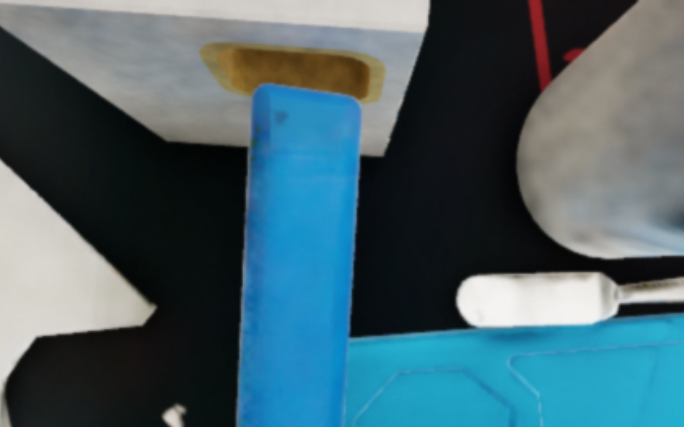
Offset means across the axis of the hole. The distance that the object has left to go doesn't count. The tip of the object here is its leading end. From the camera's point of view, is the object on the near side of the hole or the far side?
The near side.
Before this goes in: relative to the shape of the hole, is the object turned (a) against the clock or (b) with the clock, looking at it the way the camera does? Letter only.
b
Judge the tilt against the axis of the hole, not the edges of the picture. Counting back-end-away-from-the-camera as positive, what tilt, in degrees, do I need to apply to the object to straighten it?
9 degrees
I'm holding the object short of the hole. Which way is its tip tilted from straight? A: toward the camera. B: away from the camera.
B
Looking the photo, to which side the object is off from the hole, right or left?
Right
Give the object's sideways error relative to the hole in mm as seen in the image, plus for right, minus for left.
+1.4 mm
